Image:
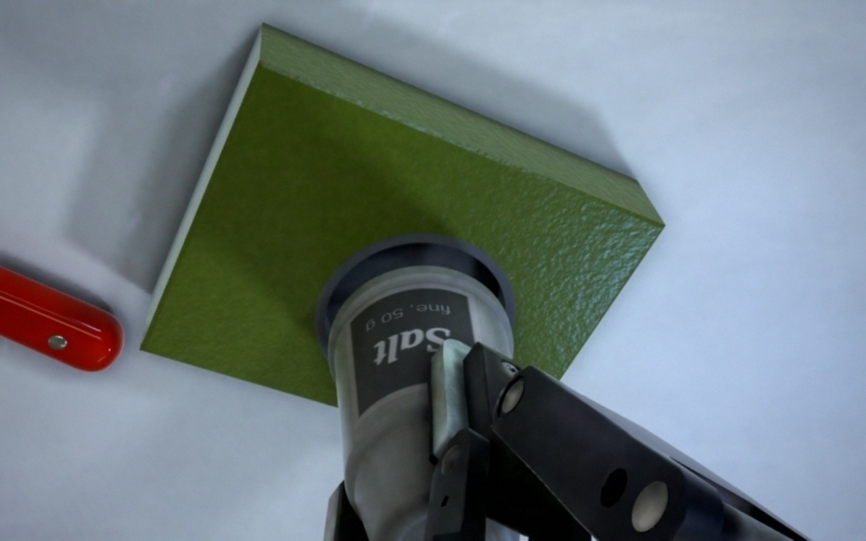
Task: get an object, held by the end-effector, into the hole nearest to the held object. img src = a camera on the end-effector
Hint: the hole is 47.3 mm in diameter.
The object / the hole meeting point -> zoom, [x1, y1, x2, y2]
[290, 150, 650, 510]
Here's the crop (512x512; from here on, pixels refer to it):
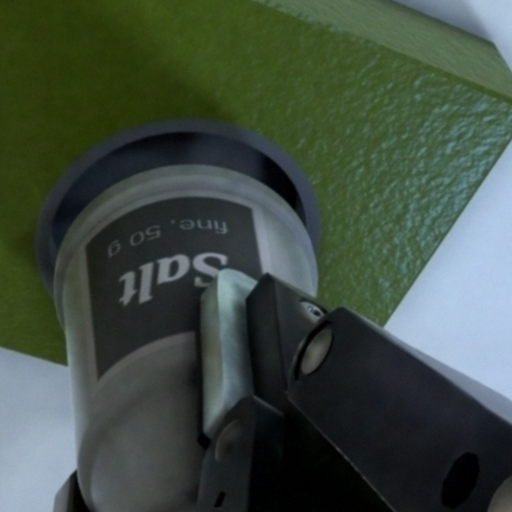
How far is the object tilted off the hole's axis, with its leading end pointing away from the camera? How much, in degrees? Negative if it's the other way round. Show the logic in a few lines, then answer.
Leading end at [184, 275]
20 mm back along its center line: [194, 342]
If it were straight, that would be at [197, 349]
The difference has a component of 7.2 px toward the camera
At about 4.67 px/mm, that's 7.2 / 4.67 = 1.5 mm
Its back end leans asin(1.5 / 20) = 4° that way, so its leading end points away from the camera
Final answer: 4
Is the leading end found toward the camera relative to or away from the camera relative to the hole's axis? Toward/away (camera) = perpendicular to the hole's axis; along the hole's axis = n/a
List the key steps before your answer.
Leading end at [184, 275], hole at [179, 242]
Gap along the axis ≈ 11.4 mm
Pushed straight in, it lands at [178, 237]
Its miss has a component of 4.2 px toward the camera
Scale that way ≈ 4.41 px/mm
Offset = 4.2 / 4.41 = 1.0 mm
Final answer: Toward
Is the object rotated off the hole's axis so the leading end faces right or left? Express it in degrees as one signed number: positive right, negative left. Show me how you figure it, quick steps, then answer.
Leading end at [184, 275]
20 mm back along its center line: [194, 342]
If it were straight, that would be at [197, 349]
The difference has a component of 2.6 px left
At about 6.11 px/mm, that's 2.6 / 6.11 = 0.4 mm
Its back end leans asin(0.4 / 20) = 1° that way, so its leading end points right
Final answer: 1
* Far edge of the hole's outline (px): [196, 339]
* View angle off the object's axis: 33°
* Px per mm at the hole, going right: 5.5
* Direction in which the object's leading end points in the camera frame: [-0.09, -0.48, 0.87]
